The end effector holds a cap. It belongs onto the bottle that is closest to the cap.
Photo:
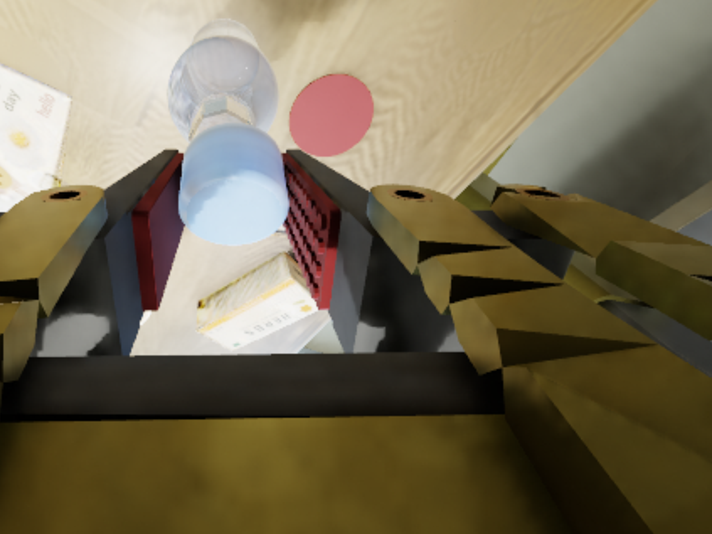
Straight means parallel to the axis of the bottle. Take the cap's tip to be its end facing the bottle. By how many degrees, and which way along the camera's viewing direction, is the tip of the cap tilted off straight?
13° toward the camera
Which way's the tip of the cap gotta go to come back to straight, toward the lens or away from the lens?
Away
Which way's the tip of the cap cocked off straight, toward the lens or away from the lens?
Toward
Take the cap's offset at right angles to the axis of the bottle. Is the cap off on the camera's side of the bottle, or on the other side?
the camera's side
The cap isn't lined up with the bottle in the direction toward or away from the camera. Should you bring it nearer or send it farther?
Farther
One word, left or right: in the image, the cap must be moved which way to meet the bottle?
left
